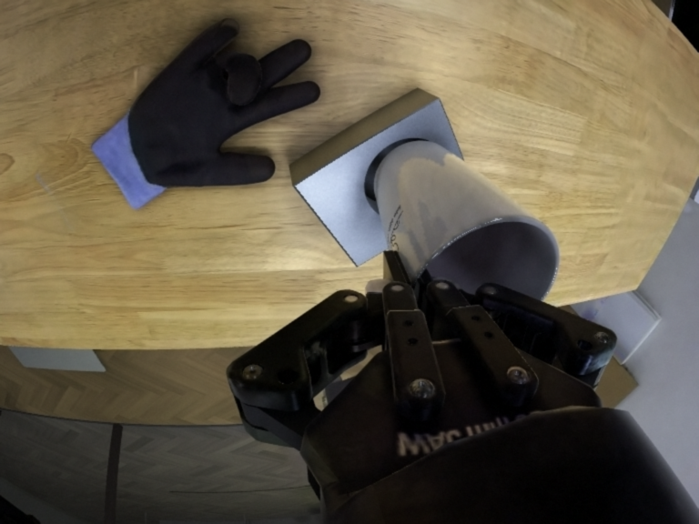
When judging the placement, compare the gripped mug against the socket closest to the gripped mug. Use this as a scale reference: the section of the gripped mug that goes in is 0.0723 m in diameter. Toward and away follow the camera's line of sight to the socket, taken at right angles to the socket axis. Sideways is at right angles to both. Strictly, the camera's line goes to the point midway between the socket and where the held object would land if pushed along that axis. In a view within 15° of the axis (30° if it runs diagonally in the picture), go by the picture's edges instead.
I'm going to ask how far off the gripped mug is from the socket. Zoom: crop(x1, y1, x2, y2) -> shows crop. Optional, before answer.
crop(330, 80, 560, 310)
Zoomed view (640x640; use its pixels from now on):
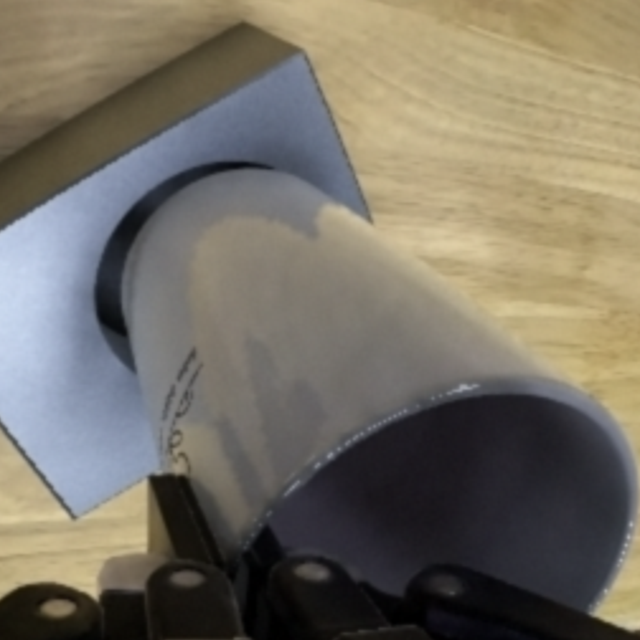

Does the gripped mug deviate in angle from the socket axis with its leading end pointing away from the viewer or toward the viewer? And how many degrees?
Away, 6°

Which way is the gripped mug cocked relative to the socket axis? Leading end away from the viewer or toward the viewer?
Away

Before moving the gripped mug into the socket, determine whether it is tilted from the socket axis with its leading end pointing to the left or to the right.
Right

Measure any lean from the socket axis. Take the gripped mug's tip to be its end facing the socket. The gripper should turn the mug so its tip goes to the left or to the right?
So the tip goes to the left.

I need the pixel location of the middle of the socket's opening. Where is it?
(218, 281)

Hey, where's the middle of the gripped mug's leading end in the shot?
(240, 282)

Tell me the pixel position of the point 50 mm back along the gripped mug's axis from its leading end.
(300, 369)

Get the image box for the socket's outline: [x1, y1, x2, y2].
[94, 161, 332, 389]

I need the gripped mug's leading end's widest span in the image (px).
240 px

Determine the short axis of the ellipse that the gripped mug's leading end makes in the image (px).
210 px

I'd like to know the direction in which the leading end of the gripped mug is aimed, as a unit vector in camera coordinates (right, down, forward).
[-0.12, -0.60, 0.79]

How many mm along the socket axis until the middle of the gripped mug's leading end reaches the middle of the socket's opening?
7 mm

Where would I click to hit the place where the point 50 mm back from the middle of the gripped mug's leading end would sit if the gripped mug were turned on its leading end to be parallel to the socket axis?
(320, 374)

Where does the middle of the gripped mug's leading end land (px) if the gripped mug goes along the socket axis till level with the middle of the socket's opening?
(231, 272)
